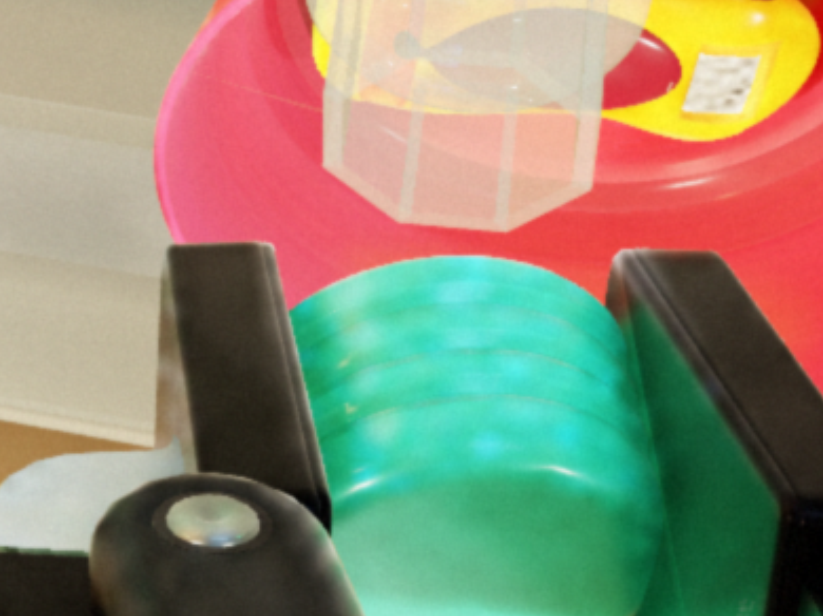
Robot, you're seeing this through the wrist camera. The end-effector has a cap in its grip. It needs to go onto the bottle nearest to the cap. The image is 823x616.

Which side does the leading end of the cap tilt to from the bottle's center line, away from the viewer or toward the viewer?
Away
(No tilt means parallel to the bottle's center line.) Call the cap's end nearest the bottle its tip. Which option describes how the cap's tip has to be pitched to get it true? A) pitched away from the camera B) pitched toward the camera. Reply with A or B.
B
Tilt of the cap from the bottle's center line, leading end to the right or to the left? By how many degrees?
13 degrees left
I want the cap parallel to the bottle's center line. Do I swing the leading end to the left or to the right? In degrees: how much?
13 degrees right
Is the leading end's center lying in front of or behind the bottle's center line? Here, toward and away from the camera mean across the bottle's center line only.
Behind
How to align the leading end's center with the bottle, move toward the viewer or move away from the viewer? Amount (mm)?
2.0 mm toward
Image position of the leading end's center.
[430, 375]
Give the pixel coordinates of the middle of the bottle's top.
[457, 142]
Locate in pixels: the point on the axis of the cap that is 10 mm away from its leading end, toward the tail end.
[451, 495]
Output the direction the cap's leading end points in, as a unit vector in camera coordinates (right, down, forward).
[0.00, -0.73, 0.68]
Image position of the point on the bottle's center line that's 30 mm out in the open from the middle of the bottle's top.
[419, 492]
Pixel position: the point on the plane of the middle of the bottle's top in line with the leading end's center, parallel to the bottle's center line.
[454, 160]
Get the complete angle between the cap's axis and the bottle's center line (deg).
13
